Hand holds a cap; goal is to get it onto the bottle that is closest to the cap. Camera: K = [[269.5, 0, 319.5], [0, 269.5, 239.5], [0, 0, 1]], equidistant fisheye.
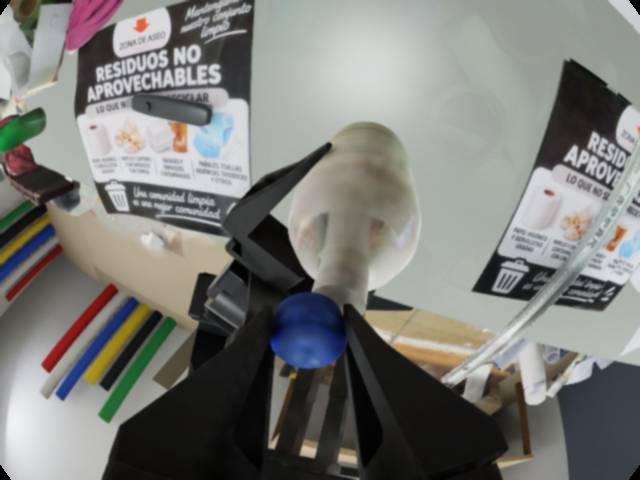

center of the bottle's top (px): (337, 305)
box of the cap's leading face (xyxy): [274, 292, 342, 346]
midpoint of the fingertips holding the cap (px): (308, 315)
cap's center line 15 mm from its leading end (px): (308, 345)
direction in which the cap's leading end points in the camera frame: [-0.04, -0.33, 0.94]
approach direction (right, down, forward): [0.21, -0.58, 0.78]
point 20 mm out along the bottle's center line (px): (327, 344)
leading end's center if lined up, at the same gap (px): (333, 321)
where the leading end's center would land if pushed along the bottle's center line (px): (313, 305)
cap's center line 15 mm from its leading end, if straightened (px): (298, 351)

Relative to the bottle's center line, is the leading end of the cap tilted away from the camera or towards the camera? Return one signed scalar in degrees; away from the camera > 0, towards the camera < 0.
20

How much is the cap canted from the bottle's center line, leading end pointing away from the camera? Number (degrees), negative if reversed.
20

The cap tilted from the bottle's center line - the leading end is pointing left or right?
left

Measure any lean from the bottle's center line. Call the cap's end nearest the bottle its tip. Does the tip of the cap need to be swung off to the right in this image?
Yes.

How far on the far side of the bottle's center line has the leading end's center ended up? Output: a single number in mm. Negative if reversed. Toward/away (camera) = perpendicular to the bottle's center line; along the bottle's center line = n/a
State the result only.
4

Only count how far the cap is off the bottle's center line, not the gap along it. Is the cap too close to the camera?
No.
